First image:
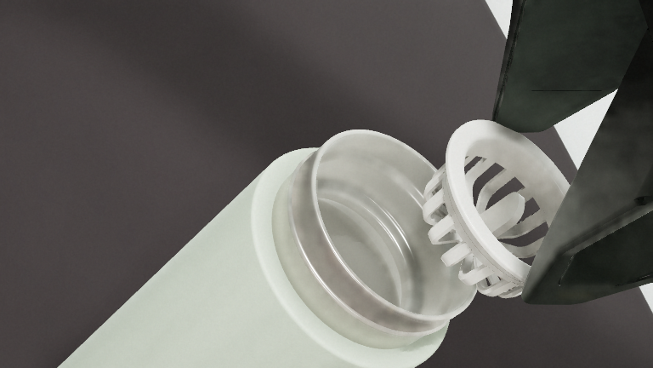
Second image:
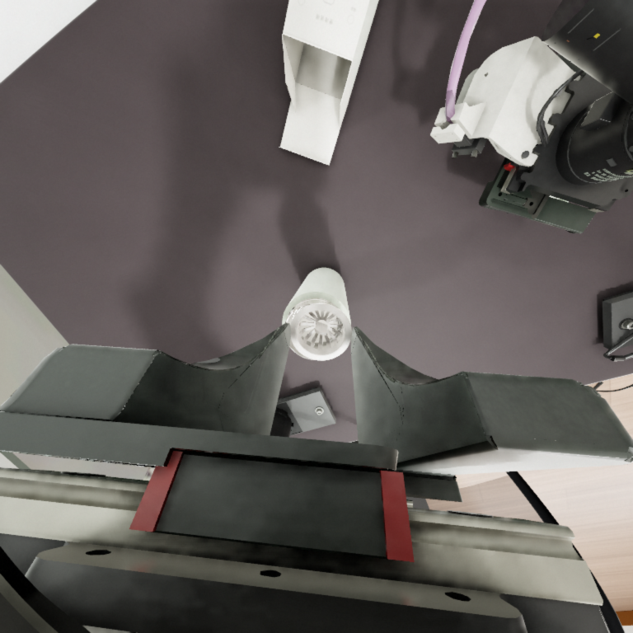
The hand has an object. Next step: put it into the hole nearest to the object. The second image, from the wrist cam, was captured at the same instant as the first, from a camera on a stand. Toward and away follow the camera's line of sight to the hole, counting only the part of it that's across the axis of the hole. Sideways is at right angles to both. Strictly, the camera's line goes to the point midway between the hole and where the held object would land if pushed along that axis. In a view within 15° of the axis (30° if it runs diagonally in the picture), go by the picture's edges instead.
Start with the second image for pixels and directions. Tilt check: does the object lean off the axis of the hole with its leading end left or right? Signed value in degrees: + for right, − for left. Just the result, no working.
0

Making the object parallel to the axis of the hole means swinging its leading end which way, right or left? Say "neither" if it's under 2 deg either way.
neither

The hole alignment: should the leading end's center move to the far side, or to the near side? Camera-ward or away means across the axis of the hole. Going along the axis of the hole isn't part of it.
far side

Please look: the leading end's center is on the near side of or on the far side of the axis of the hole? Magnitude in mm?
12.9 mm to the near side

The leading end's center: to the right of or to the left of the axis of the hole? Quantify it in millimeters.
4.4 mm right

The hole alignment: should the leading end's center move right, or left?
left
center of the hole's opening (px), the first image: [400, 220]
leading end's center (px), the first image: [470, 238]
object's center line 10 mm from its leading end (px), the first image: [500, 217]
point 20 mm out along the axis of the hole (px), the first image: [458, 176]
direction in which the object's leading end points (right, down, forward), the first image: [-0.58, 0.50, 0.64]
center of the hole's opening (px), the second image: [314, 333]
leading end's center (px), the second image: [321, 324]
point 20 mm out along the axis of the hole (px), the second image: [312, 344]
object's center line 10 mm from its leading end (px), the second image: [321, 329]
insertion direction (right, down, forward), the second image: [0.08, -0.34, 0.94]
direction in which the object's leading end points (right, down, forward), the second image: [0.08, -0.35, 0.93]
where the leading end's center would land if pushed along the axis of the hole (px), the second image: [322, 319]
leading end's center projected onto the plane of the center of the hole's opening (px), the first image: [443, 256]
